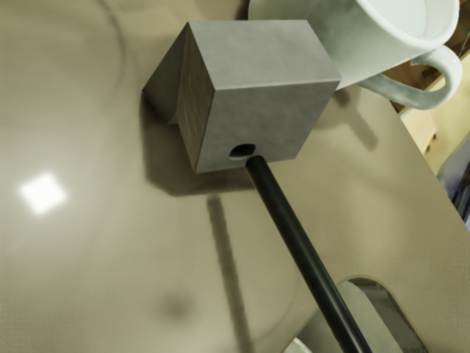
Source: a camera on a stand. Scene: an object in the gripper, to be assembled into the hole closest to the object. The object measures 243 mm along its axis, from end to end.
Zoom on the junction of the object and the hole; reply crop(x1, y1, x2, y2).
crop(210, 130, 320, 240)
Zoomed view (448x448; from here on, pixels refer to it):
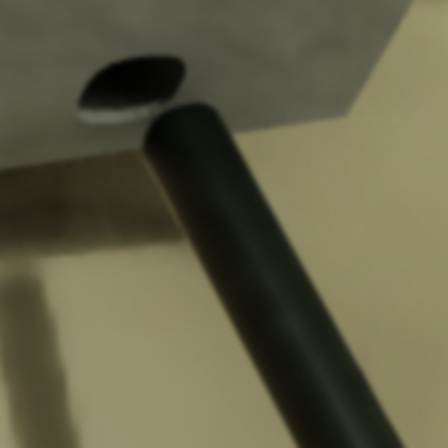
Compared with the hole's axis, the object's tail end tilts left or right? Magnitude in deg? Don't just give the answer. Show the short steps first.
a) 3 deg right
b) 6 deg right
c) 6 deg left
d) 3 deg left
Leading end at (173, 121)
30 mm back along its center line: (320, 391)
If it were straight, that would be at (288, 403)
The difference has a component of 34.1 px right
At about 11.58 px/mm, that's 34.1 / 11.58 = 2.9 mm
Its tail end leans asin(2.9 / 30) = 6° that way, so its leading end points left
Final answer: b
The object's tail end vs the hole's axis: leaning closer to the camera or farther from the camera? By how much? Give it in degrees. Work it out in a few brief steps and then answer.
If it were straight, the object would be seen about 61° from end-on
It's seen about 62° from end-on
Its tail end leans 62 - 61 = 1° farther from the camera, so its leading end points closer to the camera
Final answer: Farther, 1 deg
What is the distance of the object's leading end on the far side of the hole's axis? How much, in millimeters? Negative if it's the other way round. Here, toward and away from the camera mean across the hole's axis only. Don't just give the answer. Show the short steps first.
Leading end at (173, 121), hole at (131, 90)
Gap along the axis ≈ 2.7 mm
Pushed straight in, it lands at (164, 99)
Its miss has a component of 21.0 px farther from the camera
Scale that way ≈ 5.4 px/mm
Offset = 21.0 / 5.4 = 3.9 mm
Final answer: 3.9
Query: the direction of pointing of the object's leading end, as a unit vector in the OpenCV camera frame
[-0.40, -0.80, 0.45]
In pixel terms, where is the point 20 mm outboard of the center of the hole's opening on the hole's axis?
(202, 272)
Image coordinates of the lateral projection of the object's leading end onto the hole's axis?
(140, 113)
